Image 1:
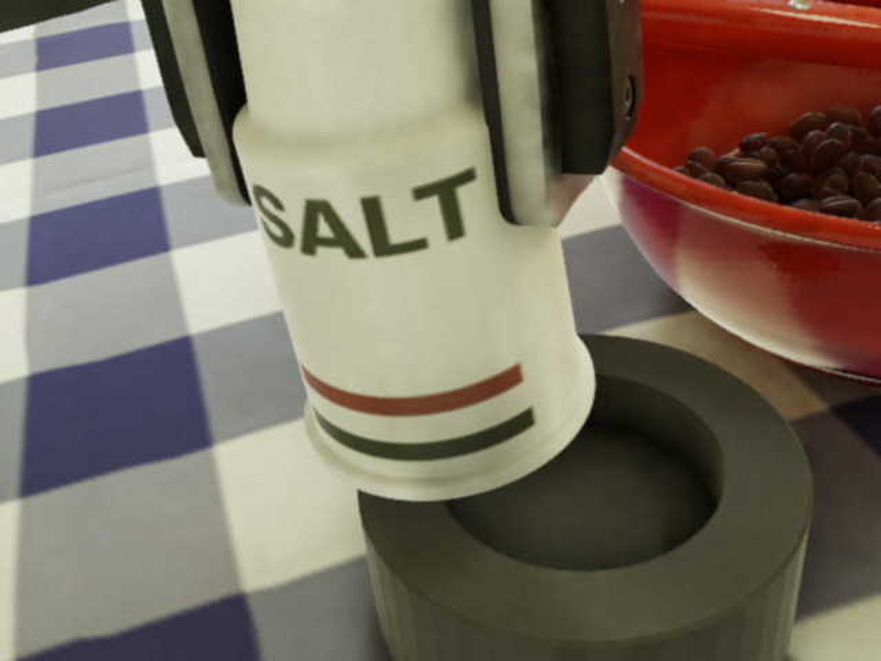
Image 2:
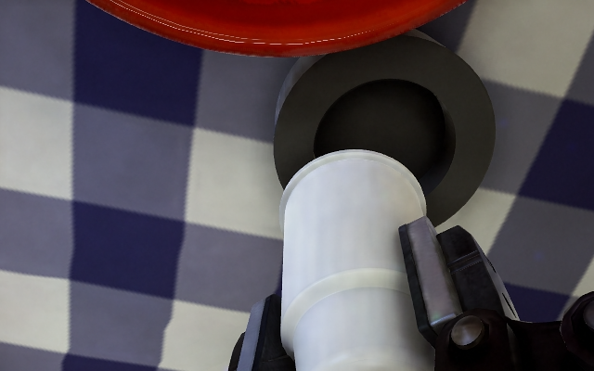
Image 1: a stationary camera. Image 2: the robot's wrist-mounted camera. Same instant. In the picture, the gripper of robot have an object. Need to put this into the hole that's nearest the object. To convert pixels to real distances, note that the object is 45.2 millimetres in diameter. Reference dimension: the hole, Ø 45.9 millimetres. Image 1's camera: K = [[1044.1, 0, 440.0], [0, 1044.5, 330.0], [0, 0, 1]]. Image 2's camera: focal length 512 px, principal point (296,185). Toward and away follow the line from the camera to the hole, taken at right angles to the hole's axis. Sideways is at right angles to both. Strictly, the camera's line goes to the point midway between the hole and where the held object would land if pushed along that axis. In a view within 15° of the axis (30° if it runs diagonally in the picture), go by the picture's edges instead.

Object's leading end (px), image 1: (450,400)
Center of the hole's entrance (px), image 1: (578,461)
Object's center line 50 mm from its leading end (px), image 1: (382,104)
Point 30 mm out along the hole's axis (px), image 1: (576,307)
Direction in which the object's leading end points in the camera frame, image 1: [0.18, 0.80, 0.57]
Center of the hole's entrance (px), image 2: (384,149)
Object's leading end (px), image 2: (351,212)
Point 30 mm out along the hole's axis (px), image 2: (403,189)
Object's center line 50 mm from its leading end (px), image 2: (366,332)
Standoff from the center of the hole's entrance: 13.0 mm
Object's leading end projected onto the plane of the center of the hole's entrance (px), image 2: (347,194)
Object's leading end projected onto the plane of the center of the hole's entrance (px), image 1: (456,462)
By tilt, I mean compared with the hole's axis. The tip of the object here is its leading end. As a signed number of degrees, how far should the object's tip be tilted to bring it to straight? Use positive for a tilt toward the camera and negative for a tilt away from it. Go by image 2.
-4°
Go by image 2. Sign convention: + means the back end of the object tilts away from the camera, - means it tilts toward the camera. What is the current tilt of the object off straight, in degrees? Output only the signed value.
+4
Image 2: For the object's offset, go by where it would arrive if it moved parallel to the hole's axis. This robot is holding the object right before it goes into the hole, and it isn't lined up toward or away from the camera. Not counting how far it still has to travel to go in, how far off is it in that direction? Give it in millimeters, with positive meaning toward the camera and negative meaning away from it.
-11.2 mm
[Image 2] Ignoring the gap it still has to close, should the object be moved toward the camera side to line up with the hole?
Yes
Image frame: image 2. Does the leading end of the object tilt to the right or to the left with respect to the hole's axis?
Right
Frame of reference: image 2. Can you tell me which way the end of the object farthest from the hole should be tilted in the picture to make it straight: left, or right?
Right
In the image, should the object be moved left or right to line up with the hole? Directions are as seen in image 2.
Right
